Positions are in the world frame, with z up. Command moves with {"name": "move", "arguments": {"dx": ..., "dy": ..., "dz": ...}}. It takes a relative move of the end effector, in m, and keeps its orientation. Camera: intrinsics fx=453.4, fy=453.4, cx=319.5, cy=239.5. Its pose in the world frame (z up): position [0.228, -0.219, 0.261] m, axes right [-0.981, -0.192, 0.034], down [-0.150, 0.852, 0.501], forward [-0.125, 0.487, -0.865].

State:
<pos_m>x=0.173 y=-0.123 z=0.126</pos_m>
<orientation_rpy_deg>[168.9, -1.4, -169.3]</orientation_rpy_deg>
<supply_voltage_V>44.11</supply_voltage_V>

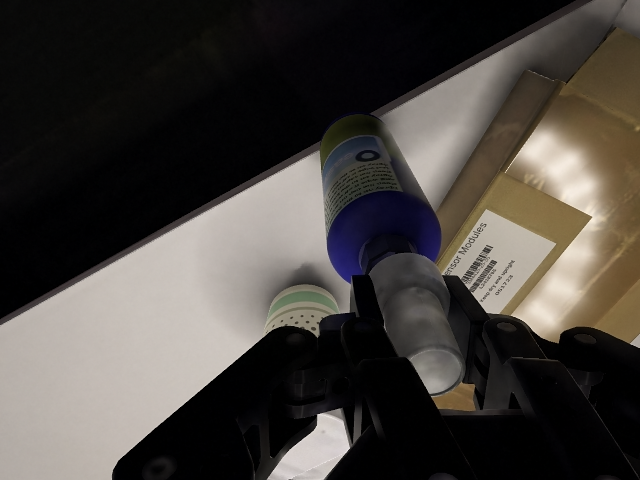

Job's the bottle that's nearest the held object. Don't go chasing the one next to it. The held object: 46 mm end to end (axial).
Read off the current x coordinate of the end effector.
0.173

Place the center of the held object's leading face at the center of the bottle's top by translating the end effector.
{"name": "move", "arguments": {"dx": 0.001, "dy": 0.003, "dz": -0.013}}
